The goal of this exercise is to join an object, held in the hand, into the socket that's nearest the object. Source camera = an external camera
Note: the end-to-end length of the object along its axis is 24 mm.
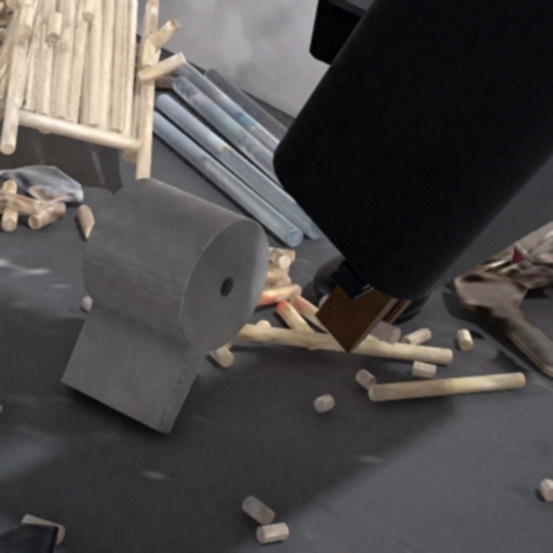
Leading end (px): (323, 302)
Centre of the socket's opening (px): (227, 286)
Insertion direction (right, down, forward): [-0.80, -0.34, 0.49]
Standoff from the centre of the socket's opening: 29 mm
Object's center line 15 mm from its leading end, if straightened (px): (370, 322)
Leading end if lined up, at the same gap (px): (313, 324)
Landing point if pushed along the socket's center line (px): (236, 265)
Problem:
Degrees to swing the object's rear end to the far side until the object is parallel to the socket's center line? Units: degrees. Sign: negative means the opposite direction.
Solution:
1
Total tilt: 2°
